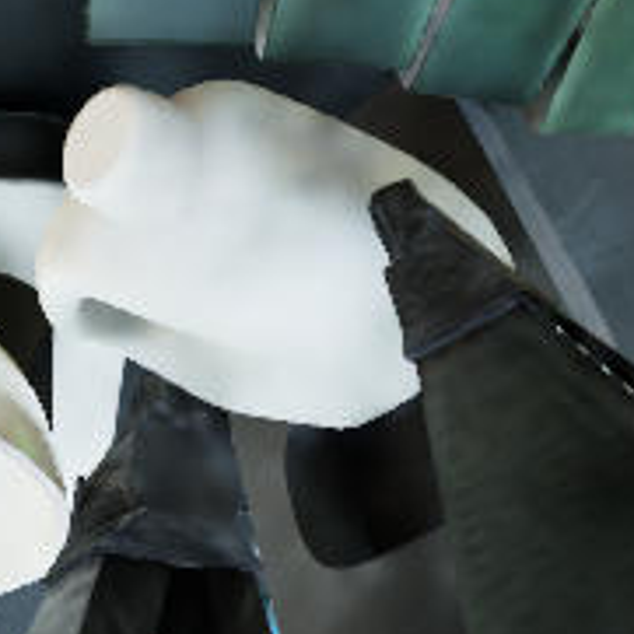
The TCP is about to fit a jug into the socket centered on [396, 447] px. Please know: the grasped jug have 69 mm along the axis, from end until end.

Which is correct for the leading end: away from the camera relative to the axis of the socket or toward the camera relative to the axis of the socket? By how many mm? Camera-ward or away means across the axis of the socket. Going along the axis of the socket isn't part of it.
8 mm away
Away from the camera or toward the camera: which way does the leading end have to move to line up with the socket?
toward
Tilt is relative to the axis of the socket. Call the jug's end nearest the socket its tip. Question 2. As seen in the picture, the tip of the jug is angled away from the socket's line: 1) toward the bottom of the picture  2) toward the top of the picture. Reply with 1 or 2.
2
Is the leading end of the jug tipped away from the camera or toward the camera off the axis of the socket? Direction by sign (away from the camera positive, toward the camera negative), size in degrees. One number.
8.6
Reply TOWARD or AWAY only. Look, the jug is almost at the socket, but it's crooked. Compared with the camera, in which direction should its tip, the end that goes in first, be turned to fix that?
TOWARD
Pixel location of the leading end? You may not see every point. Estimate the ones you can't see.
(399, 313)
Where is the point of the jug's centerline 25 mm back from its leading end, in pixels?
(311, 280)
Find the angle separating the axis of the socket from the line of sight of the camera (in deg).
35.8
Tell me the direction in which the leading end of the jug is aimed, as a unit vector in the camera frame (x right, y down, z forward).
[0.48, 0.29, 0.83]
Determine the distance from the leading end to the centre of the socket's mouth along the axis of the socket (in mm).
3
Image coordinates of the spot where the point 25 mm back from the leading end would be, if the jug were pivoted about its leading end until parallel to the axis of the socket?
(300, 256)
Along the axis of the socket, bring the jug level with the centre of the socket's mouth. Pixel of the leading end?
(410, 320)
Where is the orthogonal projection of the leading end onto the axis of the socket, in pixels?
(384, 443)
